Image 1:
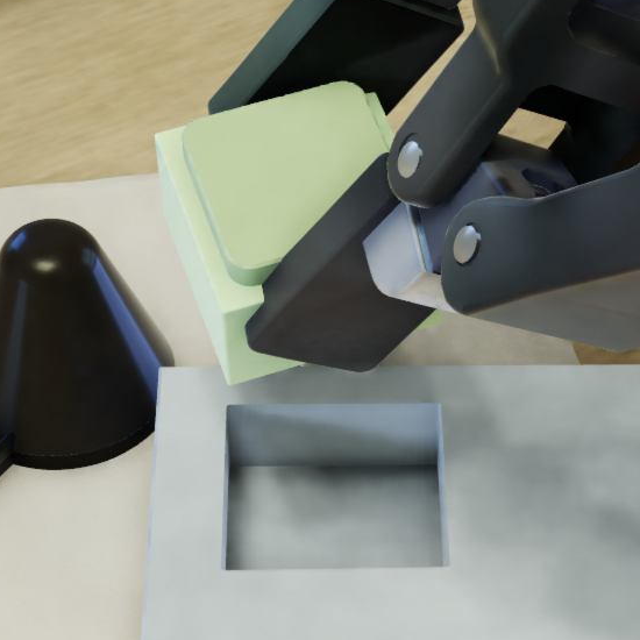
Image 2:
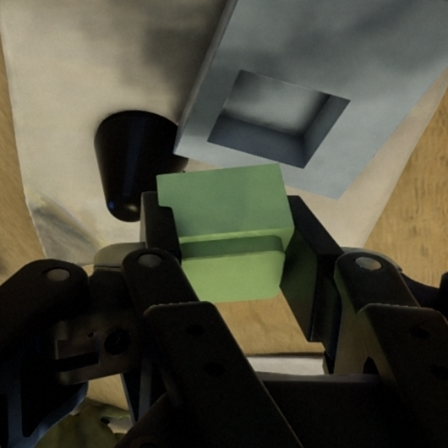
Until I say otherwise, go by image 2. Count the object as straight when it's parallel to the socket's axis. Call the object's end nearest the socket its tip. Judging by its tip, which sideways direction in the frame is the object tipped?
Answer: Left
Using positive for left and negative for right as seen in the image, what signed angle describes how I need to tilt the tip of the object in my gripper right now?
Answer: -13°
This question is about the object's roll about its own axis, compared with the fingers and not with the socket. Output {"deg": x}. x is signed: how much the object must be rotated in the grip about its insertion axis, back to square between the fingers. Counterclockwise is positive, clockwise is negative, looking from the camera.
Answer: {"deg": -9}
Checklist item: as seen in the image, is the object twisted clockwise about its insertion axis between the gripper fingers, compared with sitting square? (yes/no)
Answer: No
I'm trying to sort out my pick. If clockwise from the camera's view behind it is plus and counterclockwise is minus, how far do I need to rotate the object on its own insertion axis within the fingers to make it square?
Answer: 9°
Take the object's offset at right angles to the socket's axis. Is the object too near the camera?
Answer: No
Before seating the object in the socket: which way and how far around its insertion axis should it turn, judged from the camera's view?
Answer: clockwise 18°
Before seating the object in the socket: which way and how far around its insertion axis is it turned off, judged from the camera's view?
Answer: counterclockwise 18°
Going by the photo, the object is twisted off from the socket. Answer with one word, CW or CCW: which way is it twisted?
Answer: CCW
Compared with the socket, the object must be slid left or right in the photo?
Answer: Right
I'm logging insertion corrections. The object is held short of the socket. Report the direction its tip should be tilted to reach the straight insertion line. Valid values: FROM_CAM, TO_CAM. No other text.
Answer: FROM_CAM
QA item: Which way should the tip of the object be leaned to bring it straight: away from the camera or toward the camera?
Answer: The tip should be leaned 5° away from the camera.
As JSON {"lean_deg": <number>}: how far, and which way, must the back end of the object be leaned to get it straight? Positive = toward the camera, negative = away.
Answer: {"lean_deg": 5}
